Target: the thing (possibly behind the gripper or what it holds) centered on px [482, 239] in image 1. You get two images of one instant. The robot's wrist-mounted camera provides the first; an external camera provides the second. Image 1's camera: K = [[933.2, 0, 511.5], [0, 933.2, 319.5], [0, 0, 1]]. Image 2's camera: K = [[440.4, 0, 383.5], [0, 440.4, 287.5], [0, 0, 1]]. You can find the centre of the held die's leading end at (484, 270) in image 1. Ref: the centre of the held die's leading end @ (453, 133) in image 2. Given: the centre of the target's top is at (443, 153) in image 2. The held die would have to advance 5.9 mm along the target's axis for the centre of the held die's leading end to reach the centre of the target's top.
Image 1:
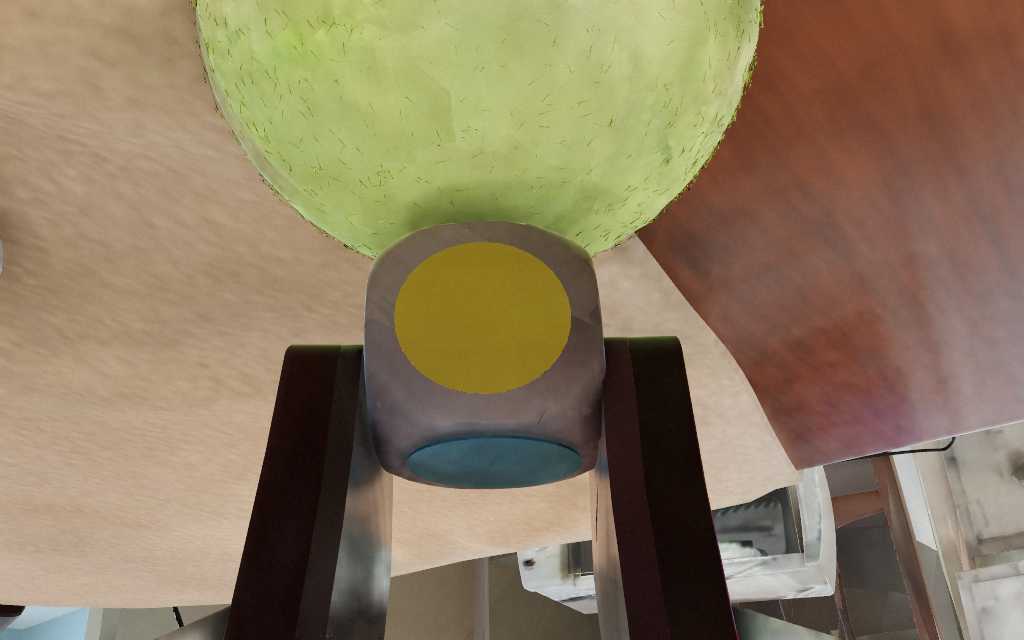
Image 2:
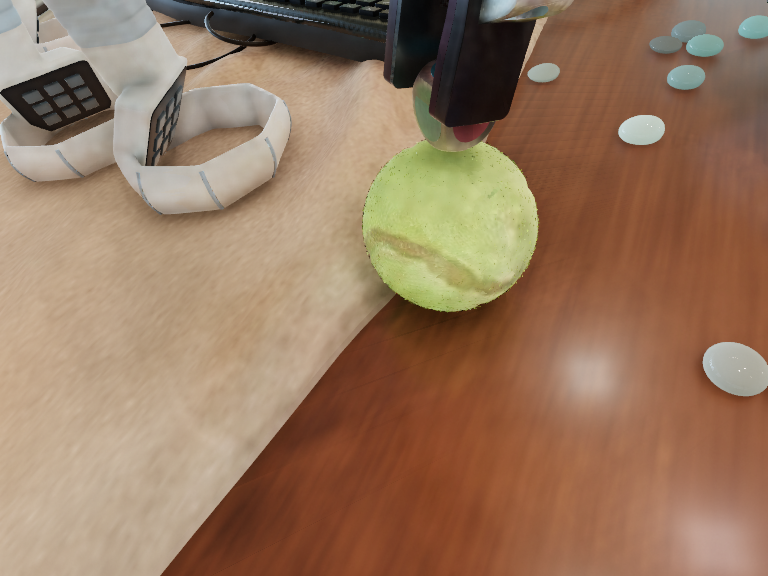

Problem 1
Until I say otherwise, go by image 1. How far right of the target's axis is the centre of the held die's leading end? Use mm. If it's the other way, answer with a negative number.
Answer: +0.2

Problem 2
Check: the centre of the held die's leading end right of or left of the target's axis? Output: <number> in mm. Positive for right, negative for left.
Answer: +0.2

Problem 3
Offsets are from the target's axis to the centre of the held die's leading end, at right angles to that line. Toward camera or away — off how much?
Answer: 3.7 mm toward the camera.

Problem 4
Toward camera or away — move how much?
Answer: 3.7 mm away from the camera.
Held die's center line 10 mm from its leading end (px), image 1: (485, 365)
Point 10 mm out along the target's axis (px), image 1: (483, 325)
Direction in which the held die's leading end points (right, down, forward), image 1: [-0.03, -0.89, 0.45]
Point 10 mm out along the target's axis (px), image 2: (442, 125)
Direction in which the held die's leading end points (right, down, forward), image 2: [0.15, 0.61, 0.78]
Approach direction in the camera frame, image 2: [0.14, 0.62, 0.77]
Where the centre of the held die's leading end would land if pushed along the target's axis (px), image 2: (453, 149)
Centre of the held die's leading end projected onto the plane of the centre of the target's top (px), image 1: (483, 219)
